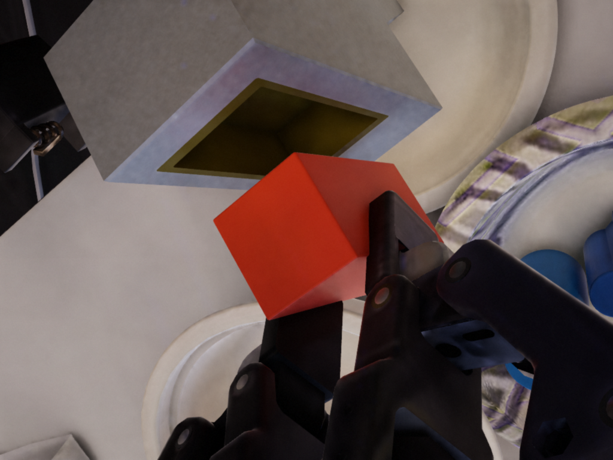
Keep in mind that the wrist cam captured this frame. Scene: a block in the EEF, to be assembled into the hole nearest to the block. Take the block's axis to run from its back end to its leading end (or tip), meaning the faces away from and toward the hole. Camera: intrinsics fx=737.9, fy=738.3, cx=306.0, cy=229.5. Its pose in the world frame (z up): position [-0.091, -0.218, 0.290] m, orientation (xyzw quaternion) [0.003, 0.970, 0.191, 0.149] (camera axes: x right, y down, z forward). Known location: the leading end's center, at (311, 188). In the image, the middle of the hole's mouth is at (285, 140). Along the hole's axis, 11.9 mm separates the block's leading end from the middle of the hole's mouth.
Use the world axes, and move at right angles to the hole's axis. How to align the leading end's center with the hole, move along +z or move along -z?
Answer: +z
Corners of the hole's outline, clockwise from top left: (172, 167), (260, 86), (378, 118), (303, 179)

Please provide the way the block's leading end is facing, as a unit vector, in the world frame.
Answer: [0.58, -0.71, -0.39]
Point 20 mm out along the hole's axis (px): (321, 202)
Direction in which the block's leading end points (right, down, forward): [-0.49, -0.84, 0.25]

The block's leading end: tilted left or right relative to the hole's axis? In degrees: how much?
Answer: Left, 1°
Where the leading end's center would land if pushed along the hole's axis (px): (291, 153)

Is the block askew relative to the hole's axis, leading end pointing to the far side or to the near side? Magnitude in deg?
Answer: Near side, 1°
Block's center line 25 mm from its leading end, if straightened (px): (356, 265)

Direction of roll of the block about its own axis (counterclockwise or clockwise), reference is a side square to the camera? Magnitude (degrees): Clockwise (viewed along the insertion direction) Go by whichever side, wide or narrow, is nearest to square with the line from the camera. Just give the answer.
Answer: Counterclockwise, 24°
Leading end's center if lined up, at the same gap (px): (306, 176)

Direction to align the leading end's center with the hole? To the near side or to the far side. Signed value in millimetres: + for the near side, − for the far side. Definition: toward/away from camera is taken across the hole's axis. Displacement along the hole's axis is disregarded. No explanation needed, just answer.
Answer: 10

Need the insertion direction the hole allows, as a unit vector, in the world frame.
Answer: [0.58, -0.71, -0.41]
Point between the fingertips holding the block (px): (352, 248)
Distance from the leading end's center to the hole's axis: 10 mm
